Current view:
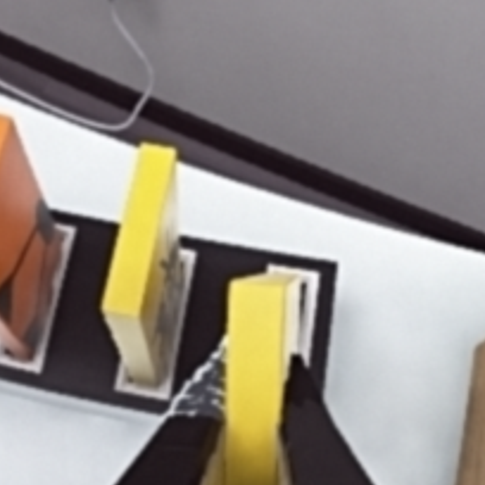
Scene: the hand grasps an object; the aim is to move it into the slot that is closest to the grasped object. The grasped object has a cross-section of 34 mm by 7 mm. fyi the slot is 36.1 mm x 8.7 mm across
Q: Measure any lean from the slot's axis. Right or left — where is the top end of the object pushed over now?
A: It is pushed over to the left.
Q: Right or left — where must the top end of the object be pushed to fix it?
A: It must be pushed to the right.
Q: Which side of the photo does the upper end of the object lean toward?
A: The left.
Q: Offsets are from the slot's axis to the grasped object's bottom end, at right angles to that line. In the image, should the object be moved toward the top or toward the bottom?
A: Top
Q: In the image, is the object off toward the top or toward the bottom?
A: Bottom
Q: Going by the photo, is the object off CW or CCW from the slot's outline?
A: It's off 5° CCW.
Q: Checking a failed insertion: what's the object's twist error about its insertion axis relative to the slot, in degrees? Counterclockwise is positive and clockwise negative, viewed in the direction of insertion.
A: 5°
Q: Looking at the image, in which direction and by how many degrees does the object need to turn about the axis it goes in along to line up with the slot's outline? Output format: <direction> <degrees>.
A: clockwise 5
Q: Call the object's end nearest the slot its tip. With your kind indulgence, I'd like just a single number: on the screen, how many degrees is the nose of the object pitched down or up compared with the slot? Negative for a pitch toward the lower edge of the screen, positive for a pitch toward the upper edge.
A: +20°
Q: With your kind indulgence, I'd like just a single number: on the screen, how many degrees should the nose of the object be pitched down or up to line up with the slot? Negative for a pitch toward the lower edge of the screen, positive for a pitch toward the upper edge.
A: -20°
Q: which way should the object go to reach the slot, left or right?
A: right
